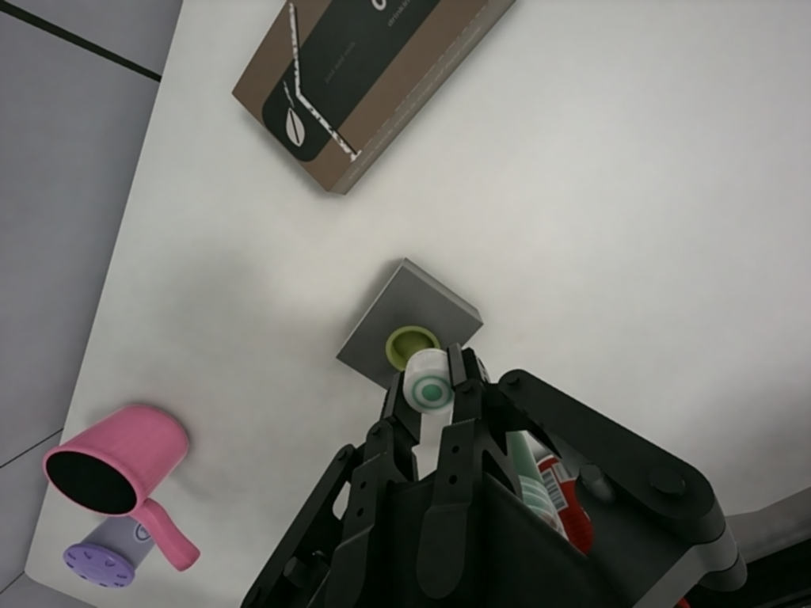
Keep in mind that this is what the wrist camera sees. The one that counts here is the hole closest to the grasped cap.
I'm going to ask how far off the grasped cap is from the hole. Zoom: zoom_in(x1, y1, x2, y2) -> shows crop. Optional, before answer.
zoom_in(360, 240, 530, 410)
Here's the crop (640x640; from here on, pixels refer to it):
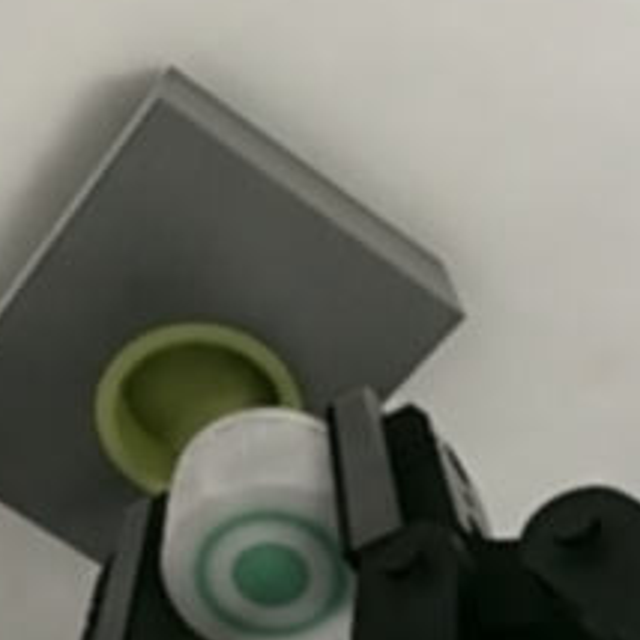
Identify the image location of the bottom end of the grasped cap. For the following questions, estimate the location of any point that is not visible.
(269, 492)
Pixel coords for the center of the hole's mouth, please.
(198, 416)
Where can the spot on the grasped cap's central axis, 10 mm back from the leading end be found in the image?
(270, 532)
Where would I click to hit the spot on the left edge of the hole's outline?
(113, 411)
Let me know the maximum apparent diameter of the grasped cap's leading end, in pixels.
195
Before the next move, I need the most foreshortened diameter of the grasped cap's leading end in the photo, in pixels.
164
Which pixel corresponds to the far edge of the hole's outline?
(195, 488)
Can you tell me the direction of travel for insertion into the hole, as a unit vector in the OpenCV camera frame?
[0.08, -0.35, 0.93]
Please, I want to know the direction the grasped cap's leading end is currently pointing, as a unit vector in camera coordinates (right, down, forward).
[0.09, -0.34, 0.94]
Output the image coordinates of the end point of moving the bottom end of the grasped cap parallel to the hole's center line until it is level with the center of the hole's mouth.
(268, 387)
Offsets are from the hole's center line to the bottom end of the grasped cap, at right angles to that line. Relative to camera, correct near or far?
Far
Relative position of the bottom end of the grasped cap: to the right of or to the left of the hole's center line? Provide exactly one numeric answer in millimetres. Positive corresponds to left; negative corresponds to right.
-12.8
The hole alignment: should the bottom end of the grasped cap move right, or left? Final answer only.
Left
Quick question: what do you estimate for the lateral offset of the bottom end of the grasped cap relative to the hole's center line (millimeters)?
14.8
